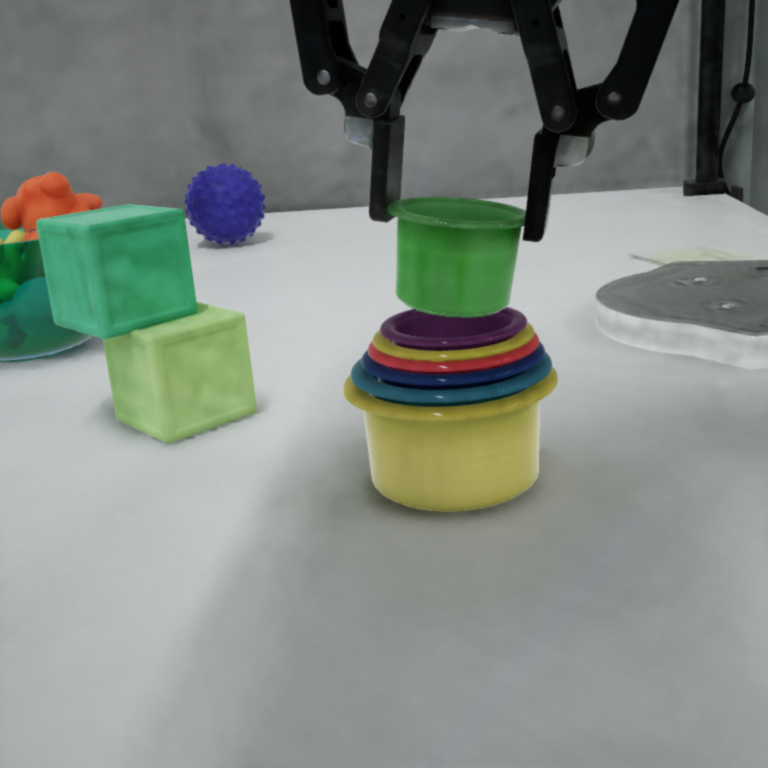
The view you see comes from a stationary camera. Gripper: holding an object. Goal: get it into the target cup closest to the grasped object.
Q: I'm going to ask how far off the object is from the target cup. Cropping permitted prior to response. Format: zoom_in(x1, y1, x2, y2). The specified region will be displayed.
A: zoom_in(340, 180, 570, 410)
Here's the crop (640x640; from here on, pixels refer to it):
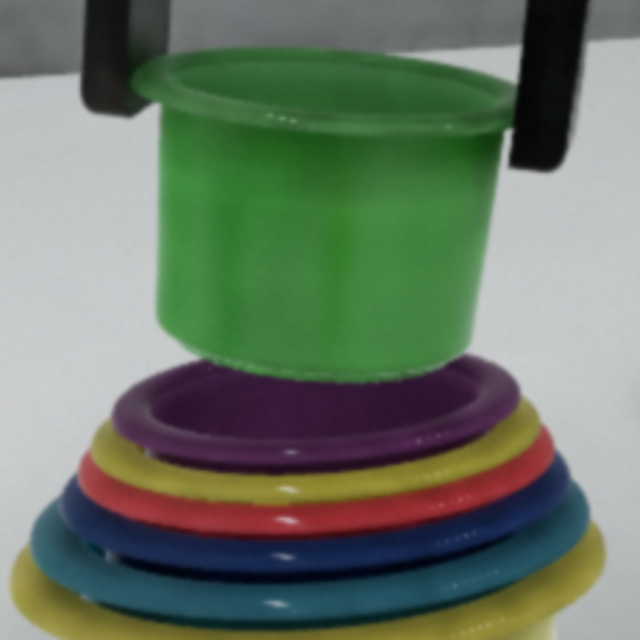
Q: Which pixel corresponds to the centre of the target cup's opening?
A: (313, 389)
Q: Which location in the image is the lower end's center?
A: (311, 341)
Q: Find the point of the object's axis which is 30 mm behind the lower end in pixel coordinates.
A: (330, 130)
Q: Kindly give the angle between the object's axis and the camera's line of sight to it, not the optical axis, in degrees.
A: 74°
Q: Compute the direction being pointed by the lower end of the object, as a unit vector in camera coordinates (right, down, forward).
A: [-0.06, 0.93, 0.36]
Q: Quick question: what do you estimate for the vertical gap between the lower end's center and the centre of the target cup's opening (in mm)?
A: 9.3 mm
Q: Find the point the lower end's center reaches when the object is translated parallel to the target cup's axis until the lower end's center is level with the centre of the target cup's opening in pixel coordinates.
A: (315, 405)
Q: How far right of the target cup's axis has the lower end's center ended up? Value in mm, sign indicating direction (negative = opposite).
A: +0.1
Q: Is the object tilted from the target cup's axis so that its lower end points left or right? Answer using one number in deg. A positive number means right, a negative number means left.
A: -8
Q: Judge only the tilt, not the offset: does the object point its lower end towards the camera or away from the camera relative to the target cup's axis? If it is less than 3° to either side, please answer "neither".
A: neither
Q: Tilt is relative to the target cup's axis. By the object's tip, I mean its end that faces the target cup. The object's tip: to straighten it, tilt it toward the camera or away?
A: Toward, by 2°.
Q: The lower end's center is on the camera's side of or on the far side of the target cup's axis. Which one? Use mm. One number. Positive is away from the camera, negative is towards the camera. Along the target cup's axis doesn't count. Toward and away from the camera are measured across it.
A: -8.9
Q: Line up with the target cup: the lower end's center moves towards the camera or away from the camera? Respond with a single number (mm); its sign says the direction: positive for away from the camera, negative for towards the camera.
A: +8.9
